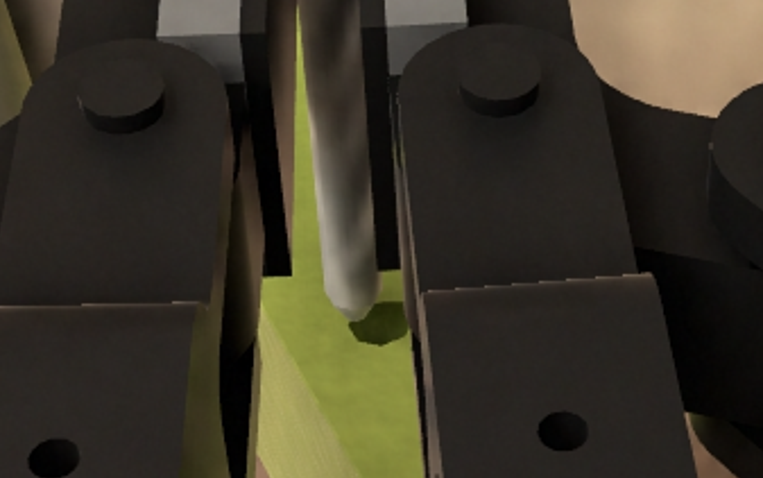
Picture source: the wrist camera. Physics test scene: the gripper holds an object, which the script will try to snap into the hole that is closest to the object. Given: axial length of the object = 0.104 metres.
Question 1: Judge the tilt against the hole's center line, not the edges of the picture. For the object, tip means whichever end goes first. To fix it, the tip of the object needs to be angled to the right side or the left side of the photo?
It needs to be angled to the right side.

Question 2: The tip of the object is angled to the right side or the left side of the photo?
It is angled to the left side.

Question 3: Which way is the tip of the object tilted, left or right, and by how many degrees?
Left, 4.9 degrees

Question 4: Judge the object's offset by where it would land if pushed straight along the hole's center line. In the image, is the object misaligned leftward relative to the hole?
Yes
